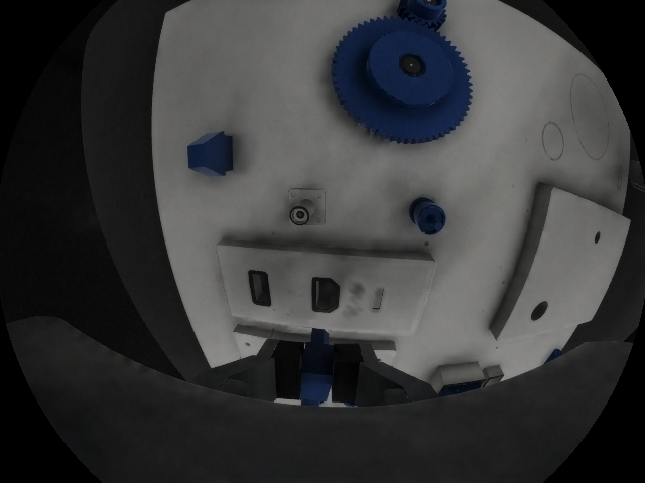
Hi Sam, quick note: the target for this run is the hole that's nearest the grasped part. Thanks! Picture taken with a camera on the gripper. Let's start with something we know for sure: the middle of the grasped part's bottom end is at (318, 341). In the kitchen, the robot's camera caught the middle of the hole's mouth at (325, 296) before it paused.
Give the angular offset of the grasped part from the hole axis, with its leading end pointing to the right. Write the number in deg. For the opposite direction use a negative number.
-5

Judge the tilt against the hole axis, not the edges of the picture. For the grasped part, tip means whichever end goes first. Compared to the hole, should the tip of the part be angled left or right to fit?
Right.

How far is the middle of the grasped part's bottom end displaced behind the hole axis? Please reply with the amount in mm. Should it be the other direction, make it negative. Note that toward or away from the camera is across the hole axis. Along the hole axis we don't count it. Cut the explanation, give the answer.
12

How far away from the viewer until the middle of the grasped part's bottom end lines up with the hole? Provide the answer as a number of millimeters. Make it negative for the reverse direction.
-12

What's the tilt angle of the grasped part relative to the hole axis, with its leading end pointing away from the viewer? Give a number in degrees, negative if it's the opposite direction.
2

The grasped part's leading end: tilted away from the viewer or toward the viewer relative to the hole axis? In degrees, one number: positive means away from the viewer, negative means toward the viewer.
2
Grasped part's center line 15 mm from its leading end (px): (316, 366)
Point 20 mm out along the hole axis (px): (320, 321)
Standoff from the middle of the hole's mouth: 22 mm
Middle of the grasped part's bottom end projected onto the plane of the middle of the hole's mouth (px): (324, 312)
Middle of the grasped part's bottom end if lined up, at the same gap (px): (319, 324)
